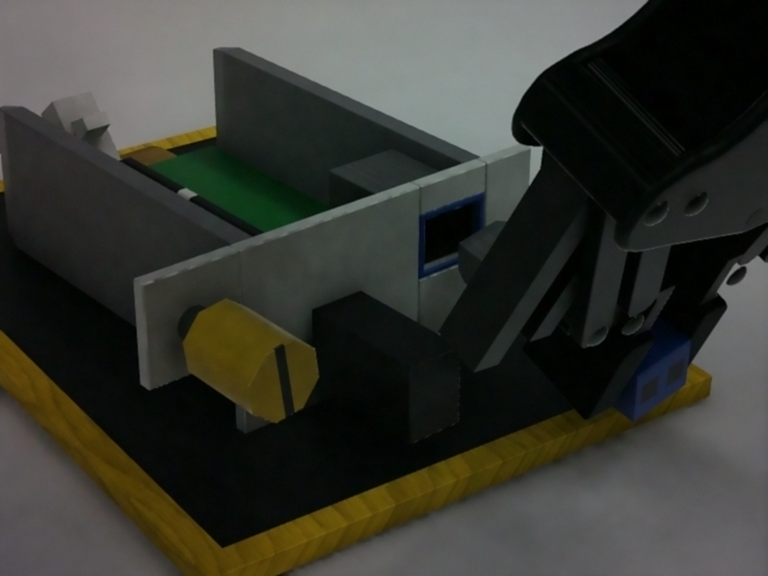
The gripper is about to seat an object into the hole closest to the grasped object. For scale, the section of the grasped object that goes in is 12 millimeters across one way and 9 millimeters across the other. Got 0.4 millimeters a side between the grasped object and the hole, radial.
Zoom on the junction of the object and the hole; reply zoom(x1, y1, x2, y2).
zoom(400, 180, 530, 310)
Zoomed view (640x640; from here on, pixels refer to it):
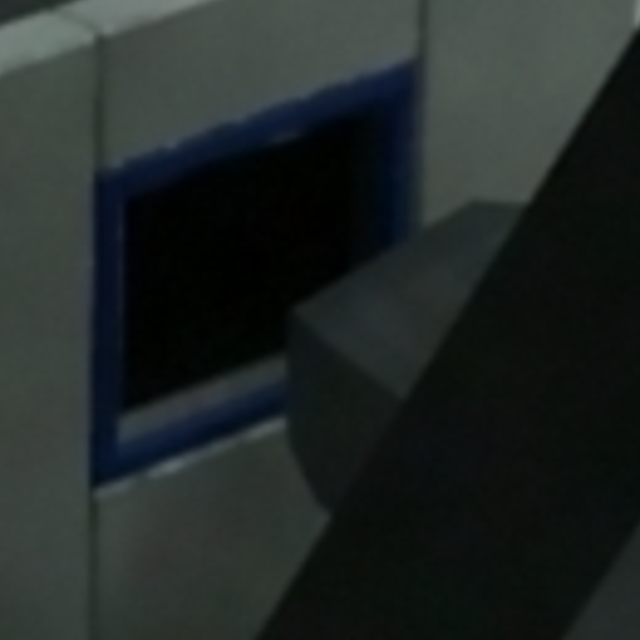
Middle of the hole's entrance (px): [257, 274]
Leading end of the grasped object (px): [378, 318]
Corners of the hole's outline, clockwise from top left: [131, 201], [386, 107], [379, 344], [127, 443]
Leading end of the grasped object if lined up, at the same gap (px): [326, 309]
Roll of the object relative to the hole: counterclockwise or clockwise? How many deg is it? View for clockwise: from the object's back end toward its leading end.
12 deg counterclockwise
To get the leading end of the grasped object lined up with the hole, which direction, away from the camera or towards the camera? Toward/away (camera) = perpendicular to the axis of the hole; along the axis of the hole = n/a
Towards
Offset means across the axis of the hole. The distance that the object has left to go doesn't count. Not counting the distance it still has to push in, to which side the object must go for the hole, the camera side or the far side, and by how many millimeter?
To the camera side, 3.0 mm.
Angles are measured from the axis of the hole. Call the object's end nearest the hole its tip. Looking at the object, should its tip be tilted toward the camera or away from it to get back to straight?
away
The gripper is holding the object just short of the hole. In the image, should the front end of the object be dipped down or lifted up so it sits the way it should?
down
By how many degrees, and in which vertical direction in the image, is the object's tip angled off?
8° up
